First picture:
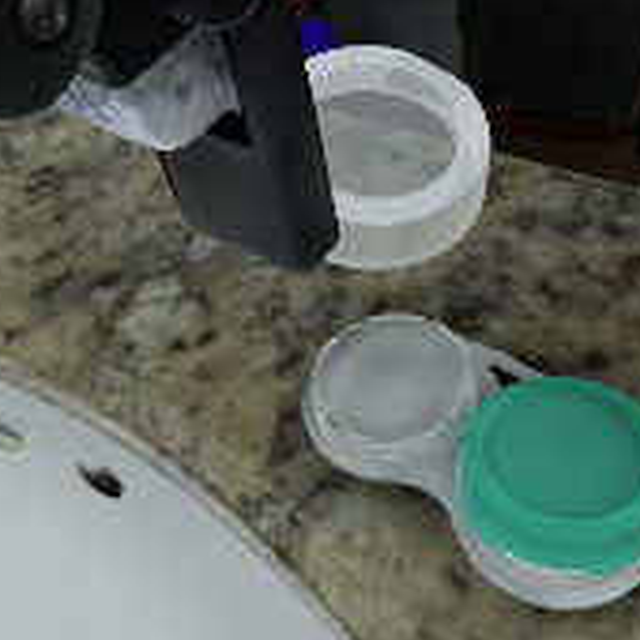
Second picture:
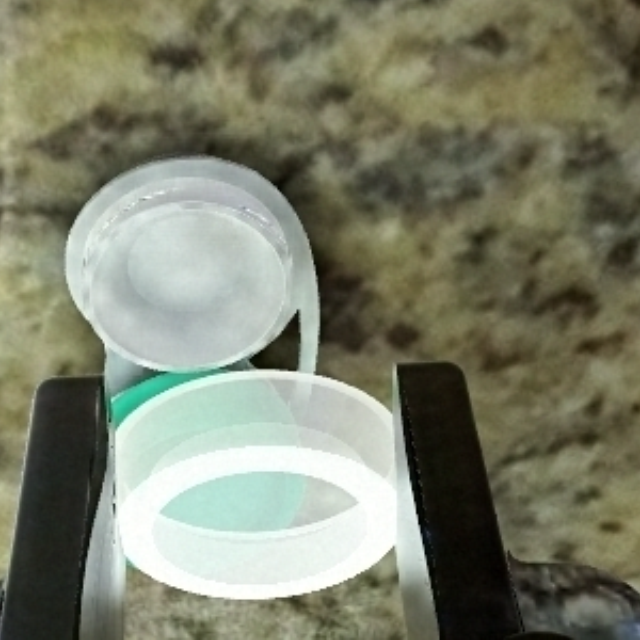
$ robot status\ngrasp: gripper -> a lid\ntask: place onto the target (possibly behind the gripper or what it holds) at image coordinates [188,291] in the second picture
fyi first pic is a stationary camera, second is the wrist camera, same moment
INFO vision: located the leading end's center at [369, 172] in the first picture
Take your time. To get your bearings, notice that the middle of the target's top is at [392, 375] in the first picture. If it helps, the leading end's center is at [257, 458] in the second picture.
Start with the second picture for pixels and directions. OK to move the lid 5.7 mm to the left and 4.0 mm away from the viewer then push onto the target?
Not yet. Tilt the lid's back end 4° to the right and 14° toward the viewer, pivoting on its leading end. Then make that move, and slide it straight on.
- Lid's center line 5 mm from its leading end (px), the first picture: [372, 148]
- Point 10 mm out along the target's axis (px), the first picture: [387, 336]
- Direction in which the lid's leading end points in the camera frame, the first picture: [-0.06, 0.47, 0.88]
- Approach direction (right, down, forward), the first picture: [0.10, 0.62, 0.77]
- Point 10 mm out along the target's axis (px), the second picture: [193, 339]
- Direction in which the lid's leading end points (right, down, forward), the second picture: [-0.06, -0.75, 0.66]
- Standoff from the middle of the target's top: 36.9 mm
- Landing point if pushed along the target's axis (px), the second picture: [230, 261]
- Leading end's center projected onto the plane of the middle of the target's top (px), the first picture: [390, 342]
